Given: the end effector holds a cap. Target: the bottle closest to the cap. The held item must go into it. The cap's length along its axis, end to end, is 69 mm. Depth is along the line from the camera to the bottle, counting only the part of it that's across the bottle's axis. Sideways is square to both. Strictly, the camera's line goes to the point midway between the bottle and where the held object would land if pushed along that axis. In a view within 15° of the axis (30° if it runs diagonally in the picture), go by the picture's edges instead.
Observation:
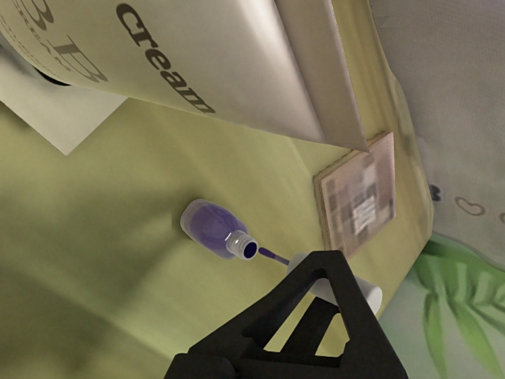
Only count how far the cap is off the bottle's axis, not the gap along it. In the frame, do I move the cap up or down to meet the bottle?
down
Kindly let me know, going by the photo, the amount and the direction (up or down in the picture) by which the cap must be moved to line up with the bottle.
Down, 3 mm
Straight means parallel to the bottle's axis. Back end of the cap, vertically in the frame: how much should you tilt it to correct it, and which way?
4°, down
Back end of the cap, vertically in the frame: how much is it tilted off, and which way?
4°, up
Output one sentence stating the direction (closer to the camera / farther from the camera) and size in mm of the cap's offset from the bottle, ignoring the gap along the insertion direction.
The cap is 6 mm farther from the camera.
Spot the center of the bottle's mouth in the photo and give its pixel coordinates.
(250, 250)
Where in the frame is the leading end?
(260, 249)
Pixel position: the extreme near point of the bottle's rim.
(245, 247)
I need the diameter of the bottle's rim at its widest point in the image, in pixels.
17
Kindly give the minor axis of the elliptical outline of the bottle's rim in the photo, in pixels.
11
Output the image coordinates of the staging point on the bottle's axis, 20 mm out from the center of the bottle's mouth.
(276, 265)
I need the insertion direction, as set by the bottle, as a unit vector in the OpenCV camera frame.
[-0.63, -0.26, 0.73]
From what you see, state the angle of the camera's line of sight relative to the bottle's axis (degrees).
47
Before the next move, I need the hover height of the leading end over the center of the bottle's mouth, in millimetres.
0
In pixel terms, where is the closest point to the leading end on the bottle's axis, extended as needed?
(250, 250)
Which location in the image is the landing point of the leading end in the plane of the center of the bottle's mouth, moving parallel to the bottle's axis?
(259, 249)
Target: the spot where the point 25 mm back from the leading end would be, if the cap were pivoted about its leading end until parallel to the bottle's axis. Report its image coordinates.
(292, 269)
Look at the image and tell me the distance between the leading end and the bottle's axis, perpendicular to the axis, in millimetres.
7
